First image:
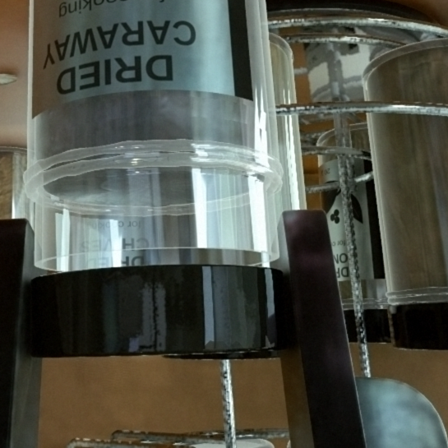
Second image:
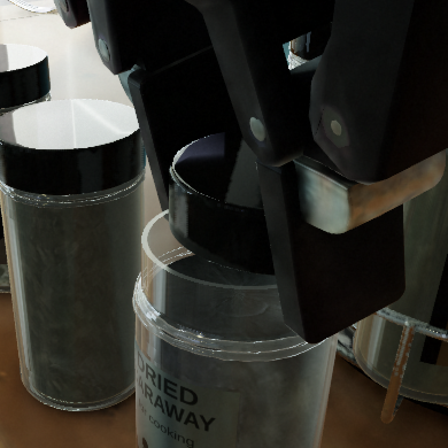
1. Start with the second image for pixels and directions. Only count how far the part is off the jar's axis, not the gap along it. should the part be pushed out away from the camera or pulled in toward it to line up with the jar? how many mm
pulled in toward the camera, 5 mm
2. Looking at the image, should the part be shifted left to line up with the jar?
Yes
